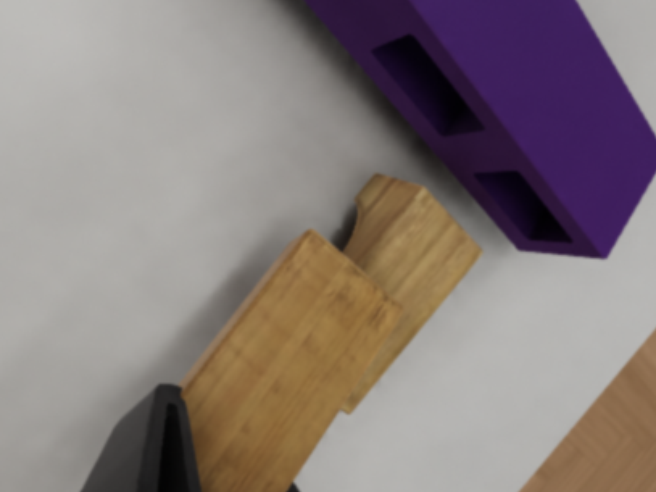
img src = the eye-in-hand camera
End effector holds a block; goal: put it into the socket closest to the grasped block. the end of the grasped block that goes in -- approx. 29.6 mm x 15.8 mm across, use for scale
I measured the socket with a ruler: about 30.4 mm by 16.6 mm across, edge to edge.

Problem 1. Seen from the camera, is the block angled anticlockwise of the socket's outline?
Yes

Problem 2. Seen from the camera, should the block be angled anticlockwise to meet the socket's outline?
No

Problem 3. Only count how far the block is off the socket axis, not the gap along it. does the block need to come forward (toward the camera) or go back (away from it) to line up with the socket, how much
forward, 7.0 mm

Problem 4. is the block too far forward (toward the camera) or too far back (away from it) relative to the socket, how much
too far back, 7.0 mm

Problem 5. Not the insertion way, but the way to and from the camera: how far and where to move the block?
7.0 mm closer to the camera

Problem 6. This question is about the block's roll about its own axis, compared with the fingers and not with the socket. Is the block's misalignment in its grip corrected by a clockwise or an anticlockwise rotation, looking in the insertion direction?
Clockwise

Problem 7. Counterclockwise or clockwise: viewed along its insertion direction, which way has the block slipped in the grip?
It has slipped counterclockwise in the grip.

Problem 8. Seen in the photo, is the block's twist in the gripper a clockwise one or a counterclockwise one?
It's a counterclockwise twist.

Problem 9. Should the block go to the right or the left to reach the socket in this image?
The left

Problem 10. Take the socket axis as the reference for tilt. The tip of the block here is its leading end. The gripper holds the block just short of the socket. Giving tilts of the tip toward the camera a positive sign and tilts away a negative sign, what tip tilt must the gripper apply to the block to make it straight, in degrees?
+7°

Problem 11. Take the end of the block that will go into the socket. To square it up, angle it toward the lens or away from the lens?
Toward the lens

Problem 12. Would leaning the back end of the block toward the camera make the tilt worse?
Yes
